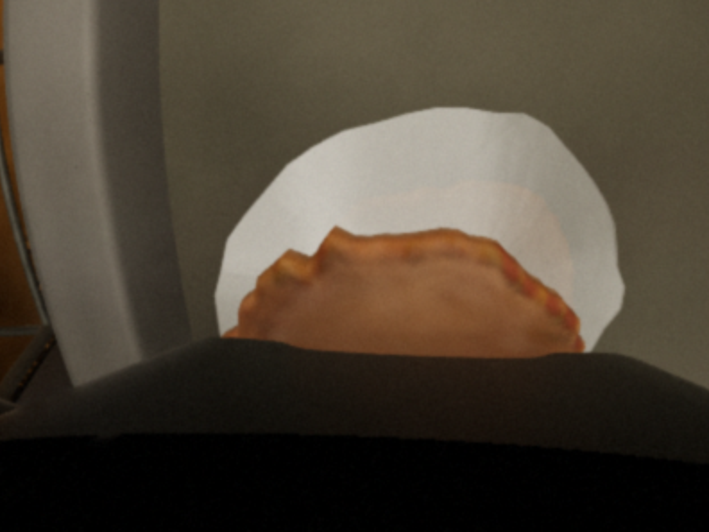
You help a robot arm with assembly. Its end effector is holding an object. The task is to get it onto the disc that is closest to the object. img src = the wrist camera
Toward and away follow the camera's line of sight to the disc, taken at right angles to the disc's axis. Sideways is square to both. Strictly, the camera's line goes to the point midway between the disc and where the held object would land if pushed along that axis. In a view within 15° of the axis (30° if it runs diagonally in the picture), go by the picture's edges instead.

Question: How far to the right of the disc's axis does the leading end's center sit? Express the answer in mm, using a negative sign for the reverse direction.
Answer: -14.8
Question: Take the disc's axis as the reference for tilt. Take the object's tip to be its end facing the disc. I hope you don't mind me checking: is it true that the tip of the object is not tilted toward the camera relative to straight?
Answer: No
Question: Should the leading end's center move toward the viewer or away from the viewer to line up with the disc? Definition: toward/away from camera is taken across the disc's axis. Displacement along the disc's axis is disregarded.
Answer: Away
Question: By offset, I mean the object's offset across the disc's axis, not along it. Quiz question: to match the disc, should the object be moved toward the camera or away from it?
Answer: Away from it
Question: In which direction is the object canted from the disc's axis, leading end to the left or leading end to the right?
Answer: Right
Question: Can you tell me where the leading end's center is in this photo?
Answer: (404, 364)
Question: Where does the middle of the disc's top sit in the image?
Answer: (443, 324)
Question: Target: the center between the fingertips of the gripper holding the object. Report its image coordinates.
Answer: (400, 420)
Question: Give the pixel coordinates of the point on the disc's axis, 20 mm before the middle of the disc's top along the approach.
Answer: (463, 361)
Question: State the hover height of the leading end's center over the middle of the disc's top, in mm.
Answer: 20.9 mm
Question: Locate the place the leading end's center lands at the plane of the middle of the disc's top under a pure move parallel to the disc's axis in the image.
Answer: (389, 323)
